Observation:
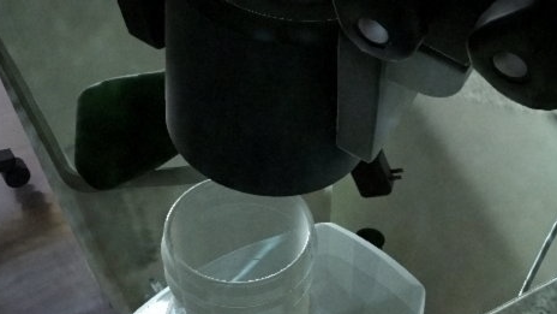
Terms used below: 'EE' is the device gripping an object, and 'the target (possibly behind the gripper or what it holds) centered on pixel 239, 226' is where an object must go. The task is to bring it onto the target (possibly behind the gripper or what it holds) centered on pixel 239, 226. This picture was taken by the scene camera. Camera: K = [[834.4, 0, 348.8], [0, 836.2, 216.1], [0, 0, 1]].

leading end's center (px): [269, 118]
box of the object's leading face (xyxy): [165, 49, 369, 198]
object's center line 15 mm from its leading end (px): [276, 64]
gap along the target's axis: 31 mm
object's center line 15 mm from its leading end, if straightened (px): [269, 59]
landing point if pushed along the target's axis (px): [270, 220]
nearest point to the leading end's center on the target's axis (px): [234, 124]
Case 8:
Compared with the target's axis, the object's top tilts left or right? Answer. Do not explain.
right
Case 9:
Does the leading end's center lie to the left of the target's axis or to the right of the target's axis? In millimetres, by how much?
7 mm right
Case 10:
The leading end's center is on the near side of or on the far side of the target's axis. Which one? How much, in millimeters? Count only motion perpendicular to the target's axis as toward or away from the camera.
1 mm to the far side
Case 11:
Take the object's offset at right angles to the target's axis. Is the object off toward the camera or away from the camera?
away from the camera
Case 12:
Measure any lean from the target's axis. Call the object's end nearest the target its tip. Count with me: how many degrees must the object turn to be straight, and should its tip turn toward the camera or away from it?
5 degrees, toward the camera.
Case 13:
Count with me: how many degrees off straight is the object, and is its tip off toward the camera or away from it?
5 degrees, away from the camera.
